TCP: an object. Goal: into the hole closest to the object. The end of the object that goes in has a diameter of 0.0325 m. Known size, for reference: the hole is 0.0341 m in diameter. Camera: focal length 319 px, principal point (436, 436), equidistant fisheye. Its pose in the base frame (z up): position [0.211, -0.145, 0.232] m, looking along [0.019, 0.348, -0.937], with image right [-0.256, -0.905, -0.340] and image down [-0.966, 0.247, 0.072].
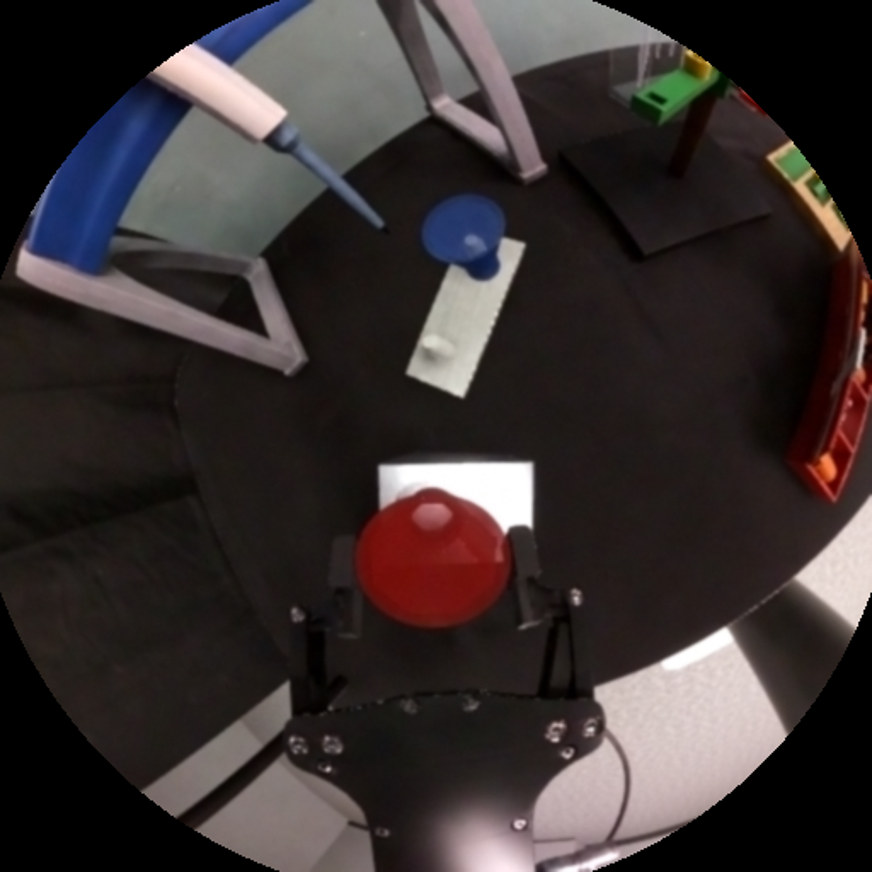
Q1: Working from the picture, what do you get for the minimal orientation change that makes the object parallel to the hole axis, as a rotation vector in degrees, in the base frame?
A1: [2, 5, 2]

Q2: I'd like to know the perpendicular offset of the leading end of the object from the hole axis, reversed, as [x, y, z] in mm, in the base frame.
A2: [0.6, 2.6, 1.1]

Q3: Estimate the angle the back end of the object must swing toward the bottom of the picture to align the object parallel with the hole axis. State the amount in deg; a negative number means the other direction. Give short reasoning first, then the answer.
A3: Leading end at (432, 512)
50 mm back along its center line: (433, 554)
If it were straight, that would be at (434, 541)
The difference has a component of 13.2 px toward the bottom of the picture
At about 2.63 px/mm, that's 13.2 / 2.63 = 5.0 mm
Its back end leans asin(5.0 / 50) = 6° that way, so its leading end points toward the top of the picture
Final answer: -6

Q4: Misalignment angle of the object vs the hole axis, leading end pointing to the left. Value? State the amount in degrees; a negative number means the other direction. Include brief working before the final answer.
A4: Leading end at (432, 512)
50 mm back along its center line: (433, 554)
If it were straight, that would be at (434, 541)
The difference has a component of 0.9 px to the left
At about 2.83 px/mm, that's 0.9 / 2.83 = 0.3 mm
Its back end leans asin(0.3 / 50) = 0° that way
Final answer: 0

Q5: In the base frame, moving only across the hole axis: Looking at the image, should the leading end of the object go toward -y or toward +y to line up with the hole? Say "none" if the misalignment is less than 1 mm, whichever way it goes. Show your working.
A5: Move to the right ≈ -2.9 mm, along [-0.26, -0.90, -0.36]
Move toward the bottom of the picture ≈ 0.1 mm, along [-0.97, 0.24, 0.10]
y: -2.9 × -0.9 + 0.1 × 0.24 = 2.6 mm
Final answer: +y
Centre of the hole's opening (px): (426, 511)
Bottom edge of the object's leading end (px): (432, 536)
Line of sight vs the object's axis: 18°
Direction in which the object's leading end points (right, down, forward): [-0.02, -0.07, 1.00]
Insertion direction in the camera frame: [-0.02, 0.03, 1.00]
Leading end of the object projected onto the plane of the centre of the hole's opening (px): (432, 511)
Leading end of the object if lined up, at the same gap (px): (426, 512)
